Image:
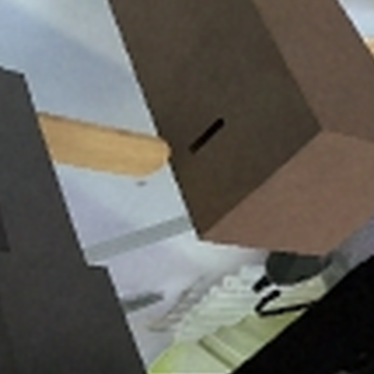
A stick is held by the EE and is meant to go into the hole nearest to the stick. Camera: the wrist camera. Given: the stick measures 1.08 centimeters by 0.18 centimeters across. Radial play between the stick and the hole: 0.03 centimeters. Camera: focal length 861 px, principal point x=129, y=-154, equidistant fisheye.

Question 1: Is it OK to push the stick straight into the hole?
No. Swing the stick's tail end 2.6 degrees toward the top of the picture and 2.6 degrees toward the viewer, pivoting on its leading end. Twist it 10.7 degrees clockwise, as seen from its tail end. Shift the stick 7.3 mm toward the top of the picture and 8.0 mm toward the viewer. Then guide it straight in.

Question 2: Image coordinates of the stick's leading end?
x=165, y=160

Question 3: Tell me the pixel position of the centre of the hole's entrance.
x=206, y=136

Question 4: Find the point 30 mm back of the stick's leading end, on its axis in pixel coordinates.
x=50, y=138

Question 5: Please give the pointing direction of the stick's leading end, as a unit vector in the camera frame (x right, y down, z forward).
[0.79, 0.35, 0.50]

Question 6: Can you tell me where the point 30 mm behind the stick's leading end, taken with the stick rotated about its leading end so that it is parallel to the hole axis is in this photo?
x=55, y=133

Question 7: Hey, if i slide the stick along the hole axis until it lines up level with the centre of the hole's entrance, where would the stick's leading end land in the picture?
x=174, y=162
